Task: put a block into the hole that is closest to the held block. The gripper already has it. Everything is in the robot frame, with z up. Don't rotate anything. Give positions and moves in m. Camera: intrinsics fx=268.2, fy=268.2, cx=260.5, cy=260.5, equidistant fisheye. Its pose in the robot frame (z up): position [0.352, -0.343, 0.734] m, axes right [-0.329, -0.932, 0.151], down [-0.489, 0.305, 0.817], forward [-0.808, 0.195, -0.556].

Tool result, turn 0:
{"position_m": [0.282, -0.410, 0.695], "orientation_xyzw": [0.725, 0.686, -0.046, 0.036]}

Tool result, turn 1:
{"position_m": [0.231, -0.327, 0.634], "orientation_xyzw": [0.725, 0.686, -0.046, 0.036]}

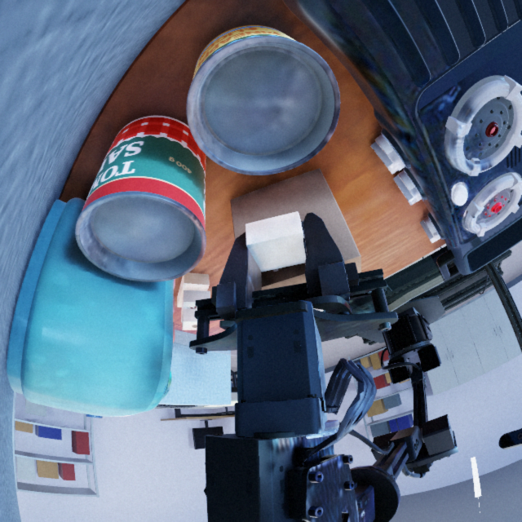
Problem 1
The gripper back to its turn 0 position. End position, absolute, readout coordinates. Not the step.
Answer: [0.282, -0.410, 0.695]
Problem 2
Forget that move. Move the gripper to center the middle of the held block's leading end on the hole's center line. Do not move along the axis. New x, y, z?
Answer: [0.231, -0.334, 0.633]
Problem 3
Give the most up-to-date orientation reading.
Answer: [0.725, 0.686, -0.046, 0.036]
